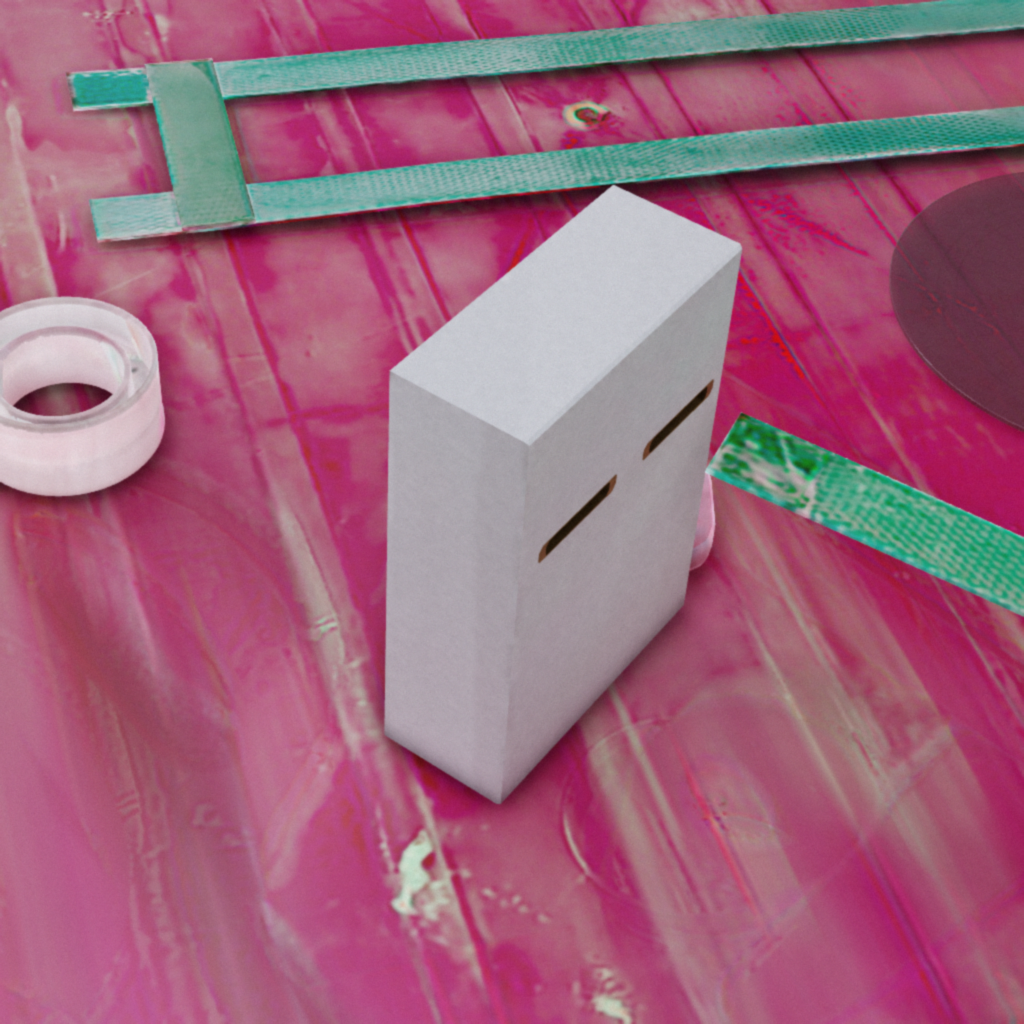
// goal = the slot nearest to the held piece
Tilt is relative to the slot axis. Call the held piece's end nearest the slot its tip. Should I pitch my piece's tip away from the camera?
Yes.
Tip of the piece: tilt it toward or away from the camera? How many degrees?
Away, 12°
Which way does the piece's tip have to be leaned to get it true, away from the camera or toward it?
Away
